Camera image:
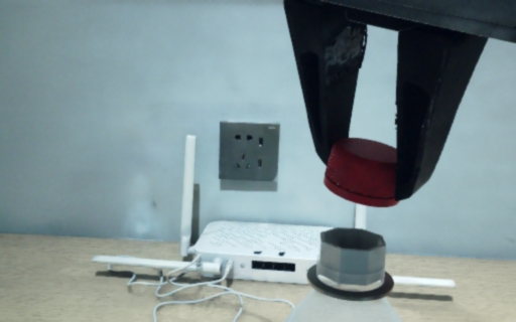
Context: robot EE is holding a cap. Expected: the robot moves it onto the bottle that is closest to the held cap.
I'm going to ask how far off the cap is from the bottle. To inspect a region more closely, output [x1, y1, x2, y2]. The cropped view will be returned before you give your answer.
[300, 110, 480, 290]
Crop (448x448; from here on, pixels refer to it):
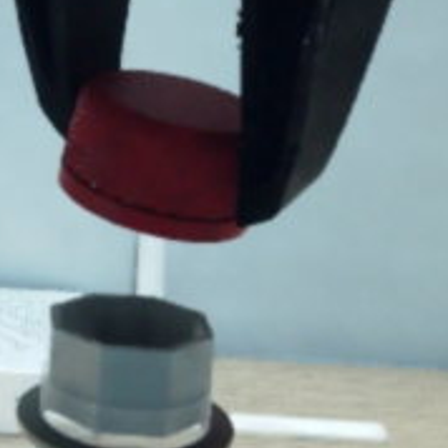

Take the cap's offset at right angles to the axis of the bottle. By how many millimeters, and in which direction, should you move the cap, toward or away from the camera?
11.7 mm toward the camera

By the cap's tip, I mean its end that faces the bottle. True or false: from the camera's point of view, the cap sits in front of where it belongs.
False

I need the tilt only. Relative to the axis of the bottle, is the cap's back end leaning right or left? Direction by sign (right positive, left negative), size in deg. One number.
10

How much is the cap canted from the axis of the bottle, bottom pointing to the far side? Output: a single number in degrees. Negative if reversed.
8

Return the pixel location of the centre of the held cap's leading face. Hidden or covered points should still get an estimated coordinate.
[152, 197]

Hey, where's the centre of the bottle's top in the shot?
[129, 319]

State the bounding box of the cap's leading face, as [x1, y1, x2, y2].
[57, 157, 249, 243]

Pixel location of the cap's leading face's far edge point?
[156, 165]

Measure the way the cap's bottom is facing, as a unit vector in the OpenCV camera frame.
[-0.17, 0.92, 0.35]

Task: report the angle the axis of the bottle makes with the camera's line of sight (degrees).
70°

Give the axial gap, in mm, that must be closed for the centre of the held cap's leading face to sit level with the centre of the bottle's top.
16.6 mm

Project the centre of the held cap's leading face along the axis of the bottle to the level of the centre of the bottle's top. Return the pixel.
[145, 296]

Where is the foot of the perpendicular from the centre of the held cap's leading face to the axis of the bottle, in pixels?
[137, 215]
